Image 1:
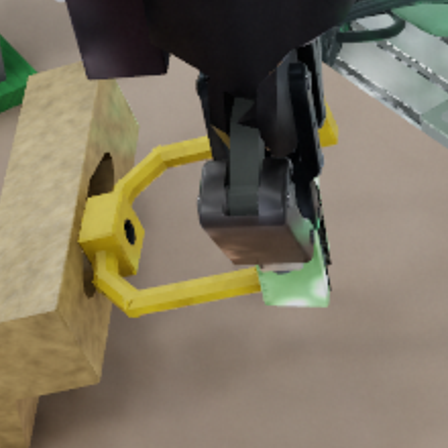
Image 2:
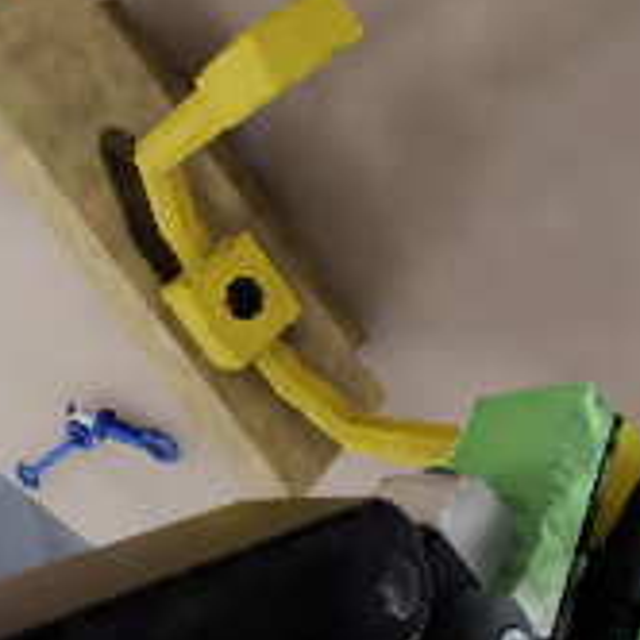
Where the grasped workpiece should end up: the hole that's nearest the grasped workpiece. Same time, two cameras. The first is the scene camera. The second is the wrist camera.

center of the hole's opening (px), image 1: (98, 222)
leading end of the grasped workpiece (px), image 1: (93, 240)
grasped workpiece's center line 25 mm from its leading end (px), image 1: (150, 227)
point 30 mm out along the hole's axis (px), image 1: (167, 205)
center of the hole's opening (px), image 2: (196, 252)
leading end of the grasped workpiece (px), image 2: (220, 302)
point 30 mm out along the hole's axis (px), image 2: (240, 232)
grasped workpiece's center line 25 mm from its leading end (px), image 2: (260, 295)
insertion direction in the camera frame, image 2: [-0.43, 0.27, 0.86]
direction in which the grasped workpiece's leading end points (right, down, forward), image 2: [-0.45, 0.24, 0.86]
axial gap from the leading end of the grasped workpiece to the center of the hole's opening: 1.0 mm
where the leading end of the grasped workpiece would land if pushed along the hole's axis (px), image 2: (218, 302)
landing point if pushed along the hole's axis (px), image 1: (91, 240)
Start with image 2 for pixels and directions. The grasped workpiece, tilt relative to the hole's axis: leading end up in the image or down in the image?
up
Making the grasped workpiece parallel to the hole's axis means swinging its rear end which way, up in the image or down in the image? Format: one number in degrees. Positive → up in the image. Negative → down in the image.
+2
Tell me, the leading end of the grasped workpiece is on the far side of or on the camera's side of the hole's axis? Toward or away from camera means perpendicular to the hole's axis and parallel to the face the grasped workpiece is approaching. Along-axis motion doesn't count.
far side
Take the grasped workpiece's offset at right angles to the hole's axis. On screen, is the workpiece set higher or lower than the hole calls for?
lower
